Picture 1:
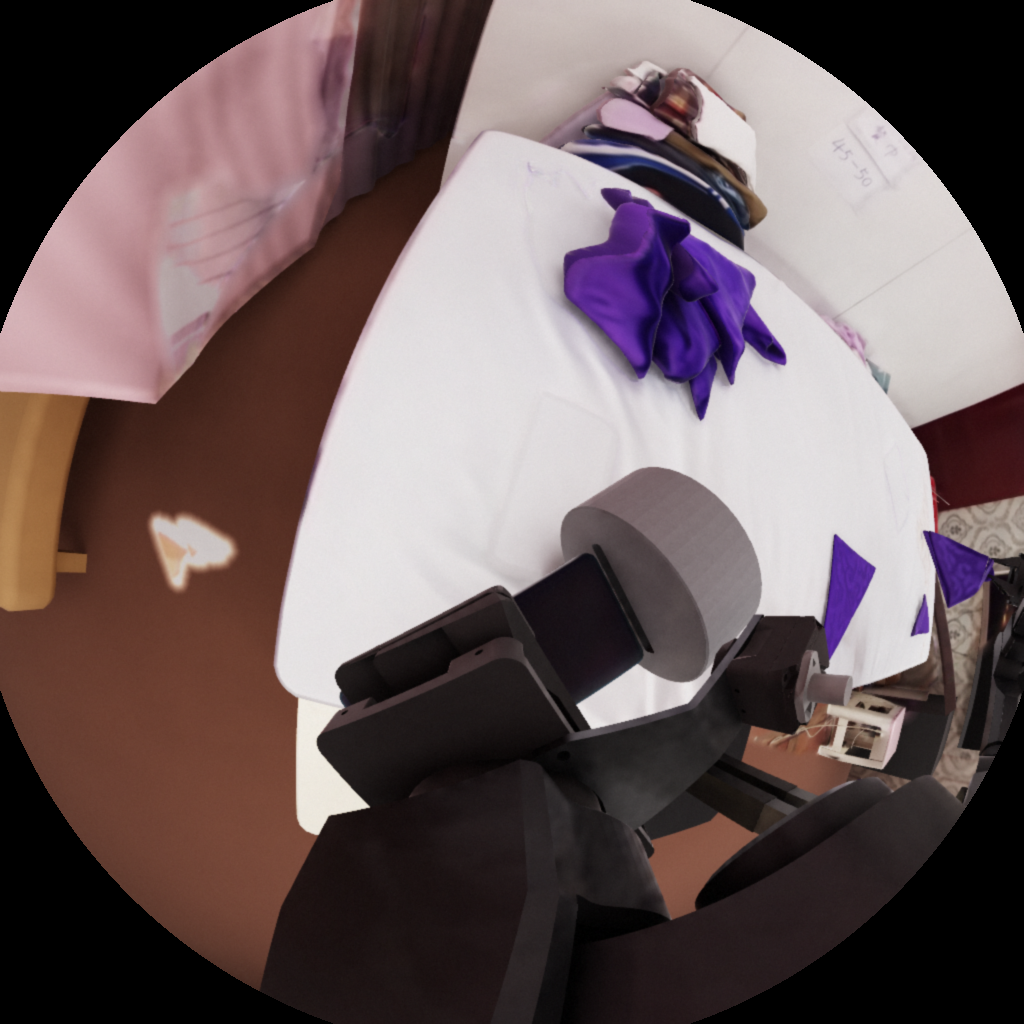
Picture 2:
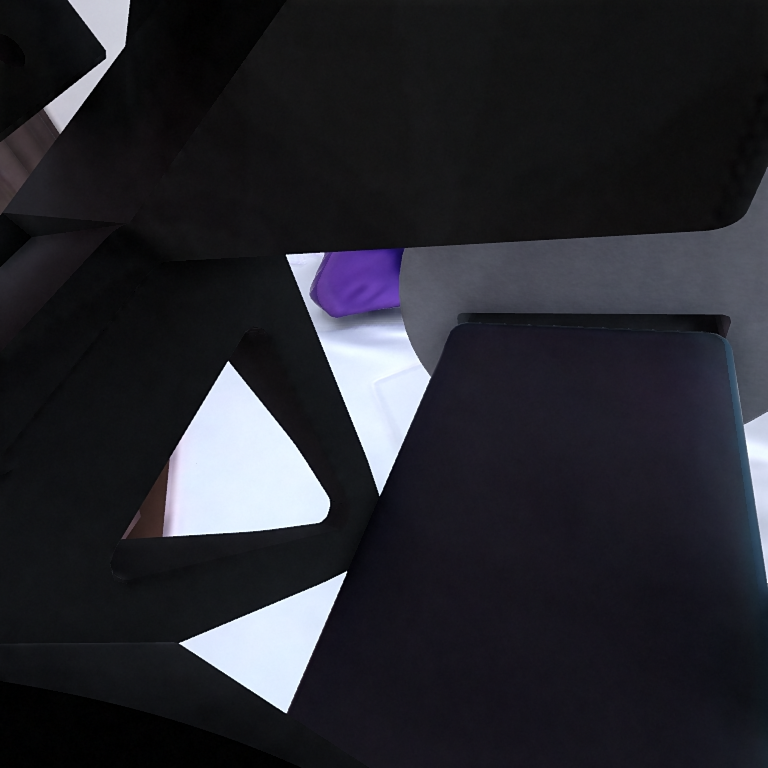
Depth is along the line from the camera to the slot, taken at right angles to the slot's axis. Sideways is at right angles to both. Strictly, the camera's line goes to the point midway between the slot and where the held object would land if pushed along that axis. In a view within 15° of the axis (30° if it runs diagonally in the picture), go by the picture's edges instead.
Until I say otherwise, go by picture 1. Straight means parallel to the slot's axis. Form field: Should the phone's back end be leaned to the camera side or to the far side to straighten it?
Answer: The back end should be leaned 8° to the camera side.

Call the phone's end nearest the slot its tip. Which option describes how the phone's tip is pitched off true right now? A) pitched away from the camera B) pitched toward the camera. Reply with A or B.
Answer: B

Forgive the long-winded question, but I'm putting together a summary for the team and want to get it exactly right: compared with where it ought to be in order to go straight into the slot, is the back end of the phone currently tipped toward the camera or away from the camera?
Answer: Away

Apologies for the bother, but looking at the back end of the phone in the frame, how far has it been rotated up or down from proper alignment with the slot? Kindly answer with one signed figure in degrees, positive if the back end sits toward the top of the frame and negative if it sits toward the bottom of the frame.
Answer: +3°

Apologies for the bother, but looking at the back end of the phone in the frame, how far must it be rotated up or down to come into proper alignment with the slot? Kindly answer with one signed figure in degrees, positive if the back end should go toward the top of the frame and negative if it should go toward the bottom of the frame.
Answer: -3°

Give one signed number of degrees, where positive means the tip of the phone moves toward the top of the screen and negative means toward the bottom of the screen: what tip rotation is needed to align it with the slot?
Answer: 3
